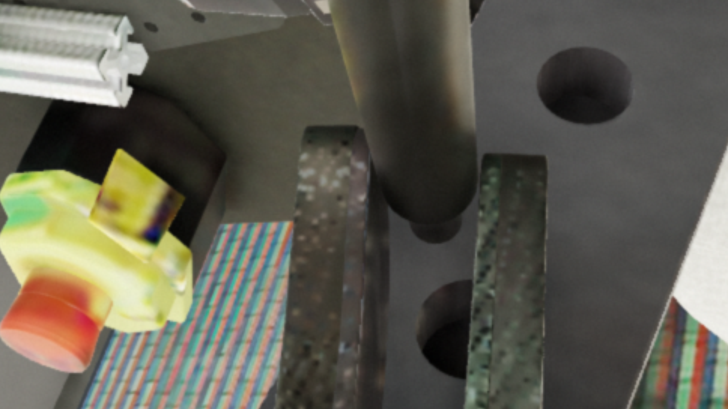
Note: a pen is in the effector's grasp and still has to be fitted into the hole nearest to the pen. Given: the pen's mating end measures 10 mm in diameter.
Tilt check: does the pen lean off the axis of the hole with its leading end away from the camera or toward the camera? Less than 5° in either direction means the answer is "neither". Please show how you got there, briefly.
Leading end at (435, 218)
30 mm back along its center line: (417, 108)
If it were straight, that would be at (424, 55)
The difference has a component of 49.1 px toward the camera
At about 9.01 px/mm, that's 49.1 / 9.01 = 5.4 mm
Its back end leans asin(5.4 / 30) = 10° that way, so its leading end points away from the camera
=> Away
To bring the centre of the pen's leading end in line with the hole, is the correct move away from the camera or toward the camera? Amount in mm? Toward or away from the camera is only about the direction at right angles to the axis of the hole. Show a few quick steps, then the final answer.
Leading end at (435, 218), hole at (469, 328)
Gap along the axis ≈ 26.2 mm
Pushed straight in, it lands at (441, 315)
Its miss has a component of 14.1 px away from the camera
Scale that way ≈ 6.93 px/mm
Offset = 14.1 / 6.93 = 2.0 mm
=> Toward, 2.0 mm
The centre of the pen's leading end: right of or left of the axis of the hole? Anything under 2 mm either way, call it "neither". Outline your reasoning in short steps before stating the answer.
Leading end at (435, 218), hole at (469, 328)
Gap along the axis ≈ 26.2 mm
Pushed straight in, it lands at (441, 315)
Its miss has a component of 27.5 px left
Scale that way ≈ 7.55 px/mm
Offset = 27.5 / 7.55 = 3.6 mm
=> Left
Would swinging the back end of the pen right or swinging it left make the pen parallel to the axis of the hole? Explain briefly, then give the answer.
Leading end at (435, 218)
30 mm back along its center line: (417, 108)
If it were straight, that would be at (424, 55)
The difference has a component of 8.8 px left
At about 11.2 px/mm, that's 8.8 / 11.2 = 0.8 mm
Its back end leans asin(0.8 / 30) = 2° that way, so its leading end points right
=> Right
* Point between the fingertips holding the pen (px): (423, 174)
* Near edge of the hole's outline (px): (472, 380)
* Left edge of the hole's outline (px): (415, 330)
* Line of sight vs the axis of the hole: 24°
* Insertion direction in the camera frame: [0.08, 0.53, 0.85]
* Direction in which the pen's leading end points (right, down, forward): [0.11, 0.36, 0.93]
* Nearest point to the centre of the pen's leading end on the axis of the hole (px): (468, 233)
